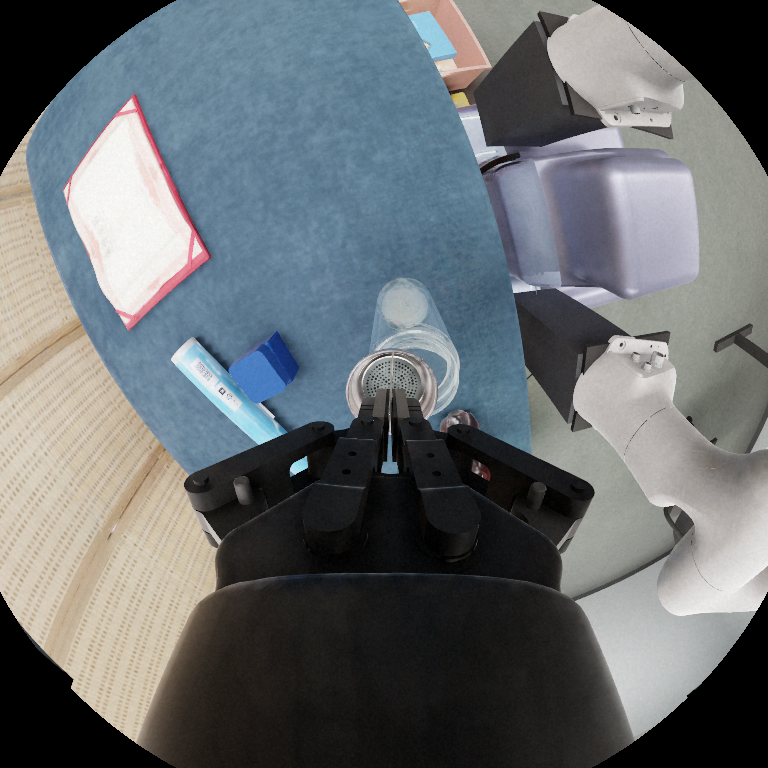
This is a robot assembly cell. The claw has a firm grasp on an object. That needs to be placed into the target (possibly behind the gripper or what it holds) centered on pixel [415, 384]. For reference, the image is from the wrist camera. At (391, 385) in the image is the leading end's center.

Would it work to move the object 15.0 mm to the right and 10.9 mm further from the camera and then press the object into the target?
Not yet. Swing the object's rear end 11.8 deg further from the camera, pivoting on its leading end. Then make that move, and slide it straight in.
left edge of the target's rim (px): (376, 388)
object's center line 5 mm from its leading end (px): (391, 388)
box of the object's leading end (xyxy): [355, 350, 427, 417]
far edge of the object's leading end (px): (395, 417)
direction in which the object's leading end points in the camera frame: [0.01, -0.34, 0.94]
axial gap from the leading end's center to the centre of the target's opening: 15.7 mm
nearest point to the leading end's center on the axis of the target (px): (417, 398)
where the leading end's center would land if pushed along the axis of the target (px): (391, 372)
